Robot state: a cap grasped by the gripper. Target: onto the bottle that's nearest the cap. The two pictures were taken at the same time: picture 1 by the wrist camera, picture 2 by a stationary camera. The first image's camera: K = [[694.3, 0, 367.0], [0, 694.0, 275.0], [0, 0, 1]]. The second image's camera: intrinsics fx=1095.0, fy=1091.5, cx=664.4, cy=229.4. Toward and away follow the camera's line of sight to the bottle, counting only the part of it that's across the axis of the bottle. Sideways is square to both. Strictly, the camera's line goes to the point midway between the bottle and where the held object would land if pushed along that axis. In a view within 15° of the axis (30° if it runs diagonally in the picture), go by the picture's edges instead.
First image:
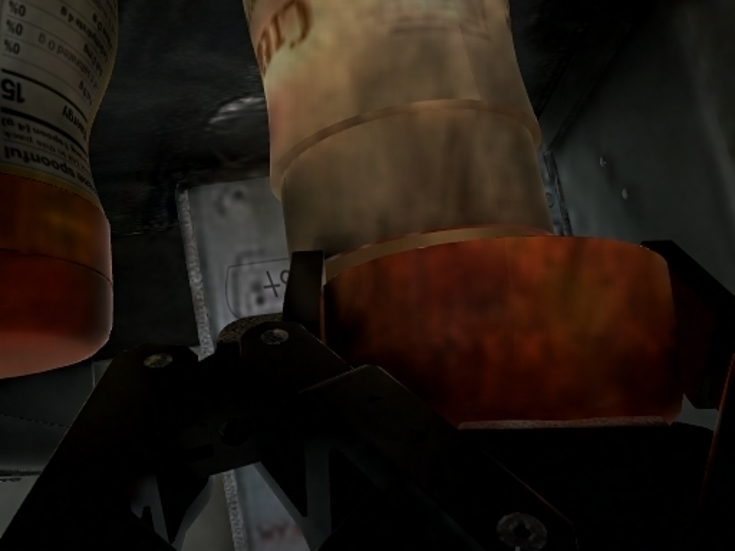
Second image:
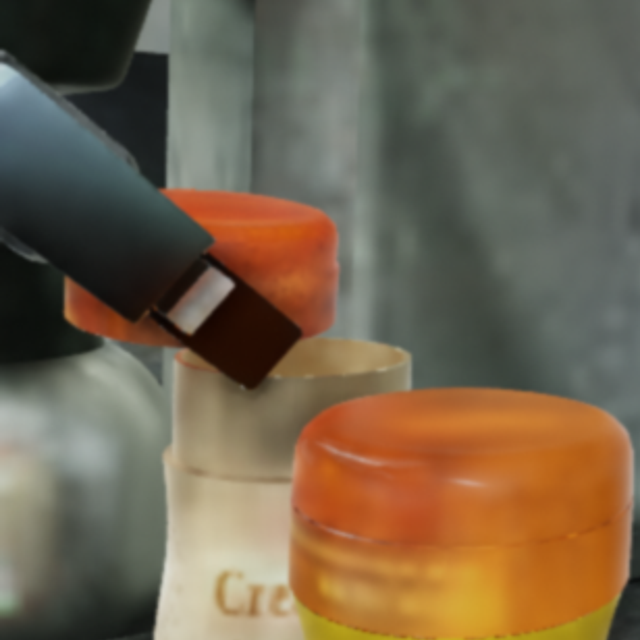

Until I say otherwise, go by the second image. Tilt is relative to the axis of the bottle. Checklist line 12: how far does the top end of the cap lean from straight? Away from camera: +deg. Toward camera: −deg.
-6°
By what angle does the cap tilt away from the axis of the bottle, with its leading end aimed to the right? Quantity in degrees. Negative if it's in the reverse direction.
-2
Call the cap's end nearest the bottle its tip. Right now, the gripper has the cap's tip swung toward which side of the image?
Left
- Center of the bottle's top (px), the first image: [423, 272]
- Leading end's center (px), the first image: [487, 288]
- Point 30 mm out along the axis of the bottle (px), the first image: [444, 385]
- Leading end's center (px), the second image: [205, 314]
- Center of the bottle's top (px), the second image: [296, 354]
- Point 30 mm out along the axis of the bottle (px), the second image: [300, 258]
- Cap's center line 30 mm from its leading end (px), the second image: [211, 216]
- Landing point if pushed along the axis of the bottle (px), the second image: [204, 354]
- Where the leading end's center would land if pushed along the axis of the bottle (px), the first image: [476, 236]
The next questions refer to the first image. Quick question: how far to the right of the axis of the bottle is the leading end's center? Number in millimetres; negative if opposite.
14.3
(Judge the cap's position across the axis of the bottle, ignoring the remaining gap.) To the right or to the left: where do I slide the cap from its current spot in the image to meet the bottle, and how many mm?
To the left, 14.3 mm
